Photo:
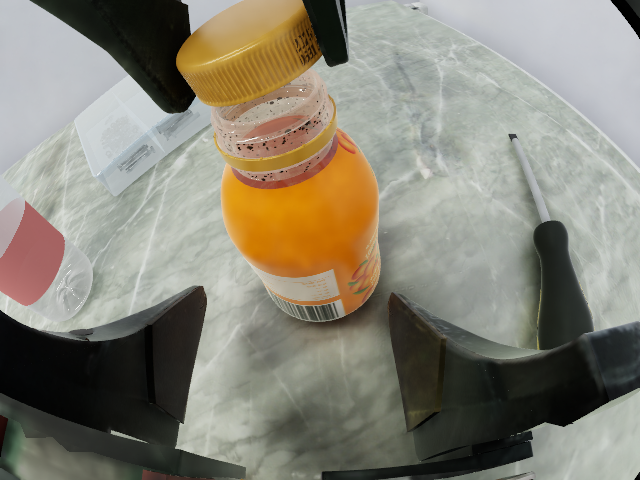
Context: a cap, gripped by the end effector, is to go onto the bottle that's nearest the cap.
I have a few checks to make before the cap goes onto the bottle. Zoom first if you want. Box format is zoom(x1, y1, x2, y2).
zoom(180, 0, 420, 240)
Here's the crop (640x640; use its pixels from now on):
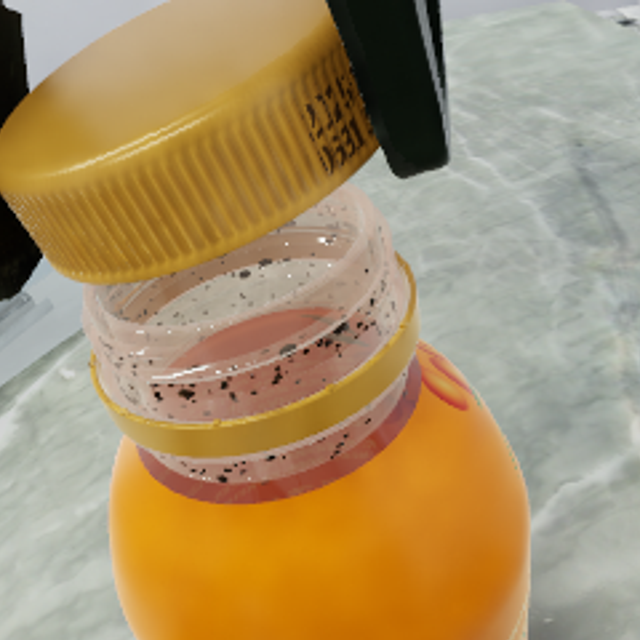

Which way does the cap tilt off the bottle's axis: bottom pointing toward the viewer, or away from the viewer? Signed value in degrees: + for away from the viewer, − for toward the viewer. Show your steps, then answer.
If it were straight, the cap would be seen about 68° from end-on
It's seen about 65° from end-on
Its upper end leans 68 - 65 = 3° toward the viewer, so its bottom points away from the viewer
Answer: 3

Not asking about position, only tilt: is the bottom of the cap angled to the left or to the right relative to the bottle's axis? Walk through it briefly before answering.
Bottom at [212, 154]
10 mm back along its center line: [171, 78]
If it were straight, that would be at [187, 70]
The difference has a component of 17.3 px to the left
At about 10.28 px/mm, that's 17.3 / 10.28 = 1.7 mm
Its upper end leans asin(1.7 / 10) = 10° that way, so its bottom points to the right
Answer: Right

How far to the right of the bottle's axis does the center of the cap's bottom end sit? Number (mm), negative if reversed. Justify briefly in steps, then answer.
Bottom at [212, 154], bottle at [224, 240]
Gap along the axis ≈ 11.2 mm
Pushed straight on, it lands at [239, 240]
Its miss has a component of 13.7 px to the right
Scale that way ≈ 9.01 px/mm
Offset = 13.7 / 9.01 = 1.5 mm
Answer: 1.5

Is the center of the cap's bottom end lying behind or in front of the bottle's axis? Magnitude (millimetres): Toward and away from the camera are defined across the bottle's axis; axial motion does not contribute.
In front, 1.1 mm

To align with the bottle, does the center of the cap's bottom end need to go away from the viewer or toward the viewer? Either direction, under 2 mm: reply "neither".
neither
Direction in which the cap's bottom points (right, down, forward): [0.30, 0.43, 0.85]
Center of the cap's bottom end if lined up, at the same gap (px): [197, 155]
